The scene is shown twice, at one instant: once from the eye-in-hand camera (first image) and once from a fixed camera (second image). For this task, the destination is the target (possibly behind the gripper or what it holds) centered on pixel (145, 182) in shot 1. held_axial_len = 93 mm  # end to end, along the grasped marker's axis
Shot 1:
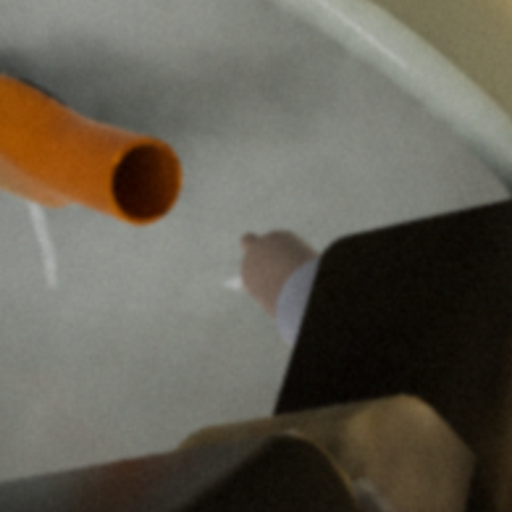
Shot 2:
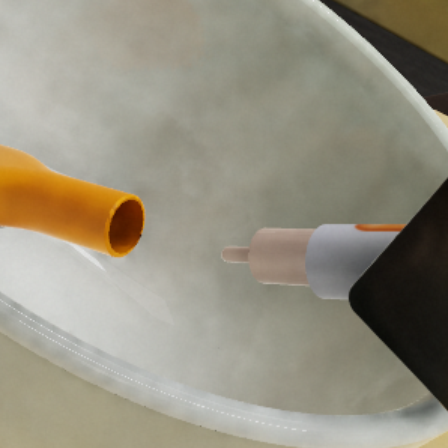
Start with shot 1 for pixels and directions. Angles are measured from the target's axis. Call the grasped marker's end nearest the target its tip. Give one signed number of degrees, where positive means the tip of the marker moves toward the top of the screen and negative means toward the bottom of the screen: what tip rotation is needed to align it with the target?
-13
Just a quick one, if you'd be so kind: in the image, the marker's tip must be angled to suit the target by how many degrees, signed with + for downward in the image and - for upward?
+13°
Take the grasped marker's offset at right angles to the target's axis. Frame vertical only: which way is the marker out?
Toward the bottom
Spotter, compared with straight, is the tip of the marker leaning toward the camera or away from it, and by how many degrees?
Away from the camera, 5°
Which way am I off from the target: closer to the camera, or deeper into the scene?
Deeper into the scene.
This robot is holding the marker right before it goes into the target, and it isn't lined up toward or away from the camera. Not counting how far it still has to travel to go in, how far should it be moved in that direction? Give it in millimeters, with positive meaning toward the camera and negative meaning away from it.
+2 mm
